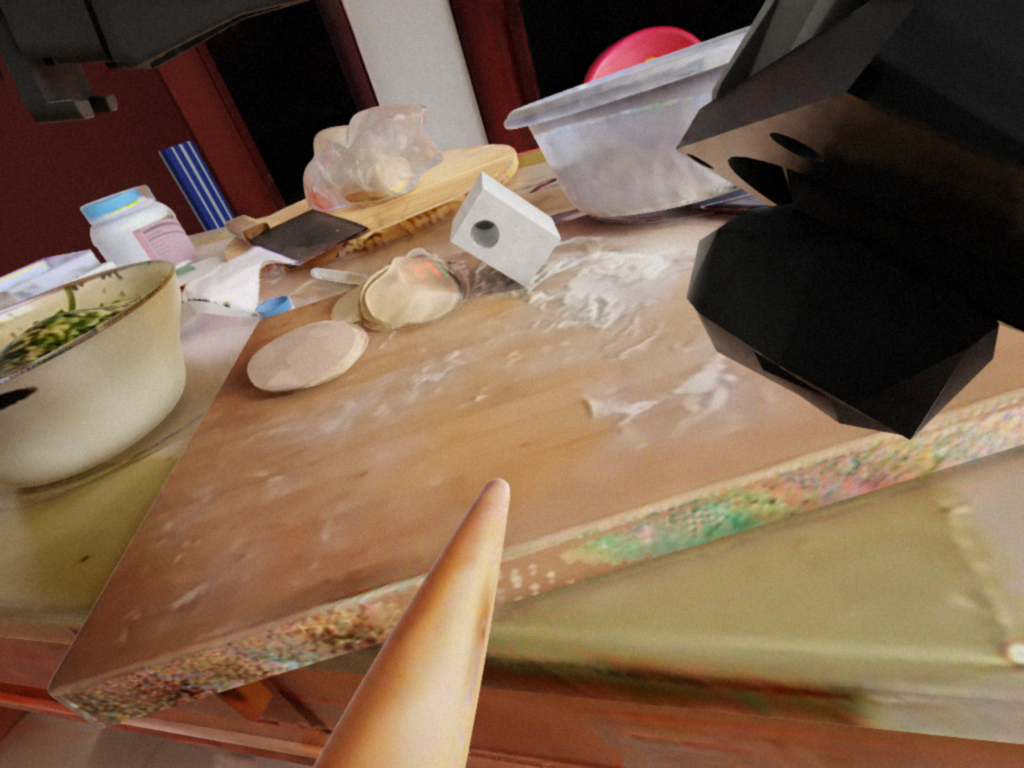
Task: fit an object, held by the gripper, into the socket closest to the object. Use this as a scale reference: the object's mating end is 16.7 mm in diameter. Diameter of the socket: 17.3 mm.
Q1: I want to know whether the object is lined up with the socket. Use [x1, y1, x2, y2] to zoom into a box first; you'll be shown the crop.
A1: [210, 140, 790, 720]
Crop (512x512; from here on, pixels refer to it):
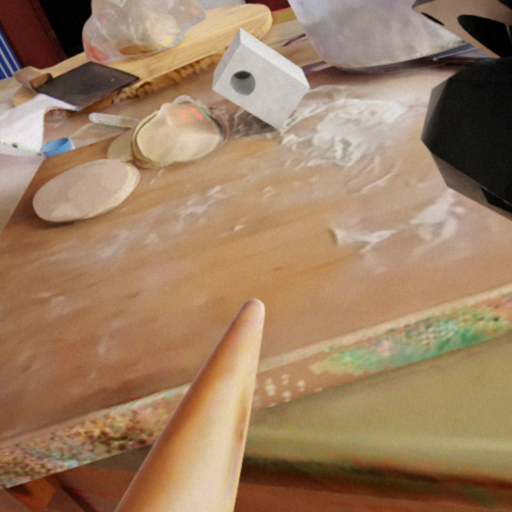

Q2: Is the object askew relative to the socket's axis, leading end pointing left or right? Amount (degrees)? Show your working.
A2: Leading end at (256, 302)
50 mm back along its center line: (194, 465)
If it were straight, that would be at (266, 471)
The difference has a component of 71.9 px left
At about 4.89 px/mm, that's 71.9 / 4.89 = 14.7 mm
Its back end leans asin(14.7 / 50) = 17° that way, so its leading end points right
Final answer: right, 17°

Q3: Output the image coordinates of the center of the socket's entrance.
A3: (242, 83)

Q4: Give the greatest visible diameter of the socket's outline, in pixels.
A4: 26 px

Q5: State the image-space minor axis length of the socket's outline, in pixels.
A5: 25 px

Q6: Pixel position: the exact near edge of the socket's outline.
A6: (241, 70)

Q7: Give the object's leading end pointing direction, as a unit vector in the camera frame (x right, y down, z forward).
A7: [0.24, -0.52, 0.82]

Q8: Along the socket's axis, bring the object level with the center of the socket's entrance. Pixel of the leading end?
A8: (242, 84)
